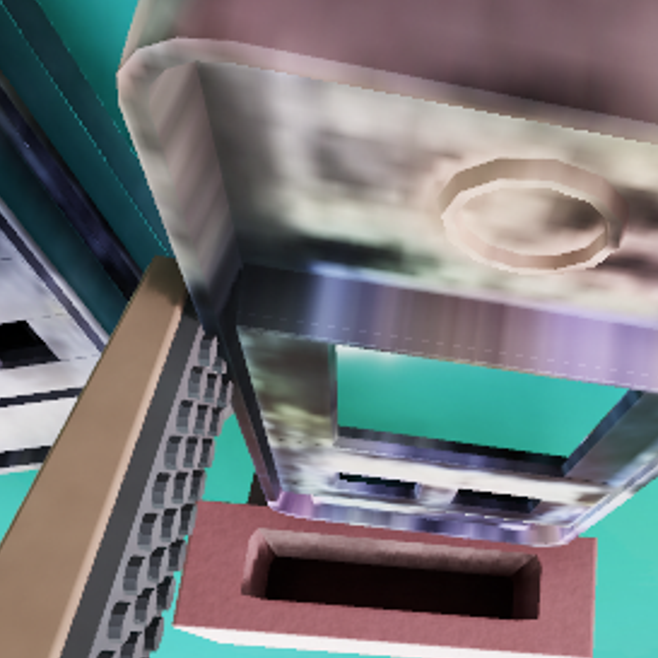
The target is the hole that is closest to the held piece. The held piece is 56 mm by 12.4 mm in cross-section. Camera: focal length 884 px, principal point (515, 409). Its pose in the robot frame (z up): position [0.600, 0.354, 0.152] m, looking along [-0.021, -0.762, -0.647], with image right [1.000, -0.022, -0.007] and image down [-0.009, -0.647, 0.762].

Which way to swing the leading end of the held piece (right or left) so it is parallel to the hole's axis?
right
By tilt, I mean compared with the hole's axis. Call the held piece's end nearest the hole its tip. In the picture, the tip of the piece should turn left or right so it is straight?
right
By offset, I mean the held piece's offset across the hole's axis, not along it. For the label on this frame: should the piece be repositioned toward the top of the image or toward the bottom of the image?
Bottom
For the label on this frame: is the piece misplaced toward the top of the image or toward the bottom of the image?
Top
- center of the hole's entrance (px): (396, 575)
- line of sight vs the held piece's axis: 13.2°
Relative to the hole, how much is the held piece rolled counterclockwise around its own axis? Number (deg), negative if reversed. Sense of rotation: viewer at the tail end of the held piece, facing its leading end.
-1.3
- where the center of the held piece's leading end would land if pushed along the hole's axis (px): (421, 505)
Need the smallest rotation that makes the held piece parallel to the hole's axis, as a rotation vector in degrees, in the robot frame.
[1, -1, 1]
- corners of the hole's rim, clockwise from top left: (251, 527), (542, 554), (538, 622), (239, 597)
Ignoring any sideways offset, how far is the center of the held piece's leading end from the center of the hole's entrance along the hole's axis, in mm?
Unclear when looking along the axis: roughly 0 to 11 mm. A look from the side would help.
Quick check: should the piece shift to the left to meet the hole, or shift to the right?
It should shift to the left.
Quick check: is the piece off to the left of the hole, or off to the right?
It's off to the right.
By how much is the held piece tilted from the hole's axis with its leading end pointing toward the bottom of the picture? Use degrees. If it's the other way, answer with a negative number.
0.8
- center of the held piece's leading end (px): (422, 502)
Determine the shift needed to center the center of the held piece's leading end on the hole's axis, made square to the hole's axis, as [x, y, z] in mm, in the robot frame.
[-4.5, -4.6, 13.2]
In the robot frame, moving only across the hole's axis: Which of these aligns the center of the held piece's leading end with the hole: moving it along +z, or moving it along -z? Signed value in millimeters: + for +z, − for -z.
13.2
